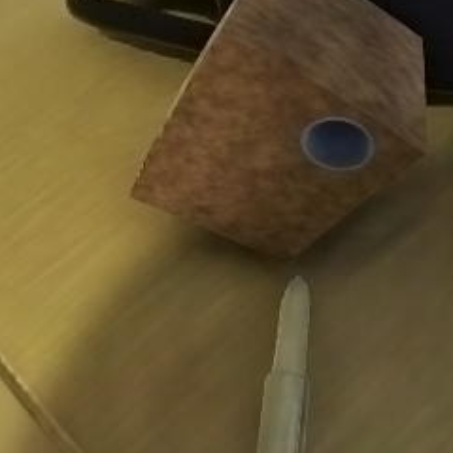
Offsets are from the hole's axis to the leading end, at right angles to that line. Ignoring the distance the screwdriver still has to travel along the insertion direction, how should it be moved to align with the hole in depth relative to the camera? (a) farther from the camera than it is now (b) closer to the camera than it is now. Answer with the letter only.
b

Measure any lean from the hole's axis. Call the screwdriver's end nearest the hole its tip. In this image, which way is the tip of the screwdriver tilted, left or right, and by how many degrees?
Left, 4 degrees

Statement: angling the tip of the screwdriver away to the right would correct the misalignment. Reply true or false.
true

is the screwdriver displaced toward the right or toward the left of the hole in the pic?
toward the left
